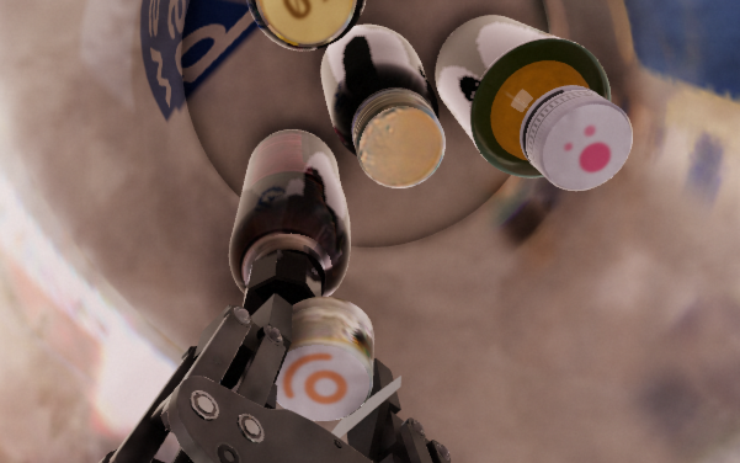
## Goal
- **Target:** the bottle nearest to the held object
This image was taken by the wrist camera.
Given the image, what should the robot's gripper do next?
Swing the held object's back end 4° right, pivoting on its leading end. Move the held object 13.8 mm left and 2.1 mm toward the camera. Then guide it straight on.
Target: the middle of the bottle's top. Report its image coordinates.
(281, 309)
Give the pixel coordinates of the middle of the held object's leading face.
(323, 338)
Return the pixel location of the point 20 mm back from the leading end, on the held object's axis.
(320, 381)
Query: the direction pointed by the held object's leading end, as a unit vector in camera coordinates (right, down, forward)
[0.00, -0.46, 0.89]
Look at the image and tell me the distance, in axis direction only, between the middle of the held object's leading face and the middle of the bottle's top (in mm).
12.5 mm
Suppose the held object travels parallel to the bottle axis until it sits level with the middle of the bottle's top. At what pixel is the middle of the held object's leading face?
(323, 315)
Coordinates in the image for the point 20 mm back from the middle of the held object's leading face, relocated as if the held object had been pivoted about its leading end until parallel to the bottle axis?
(325, 382)
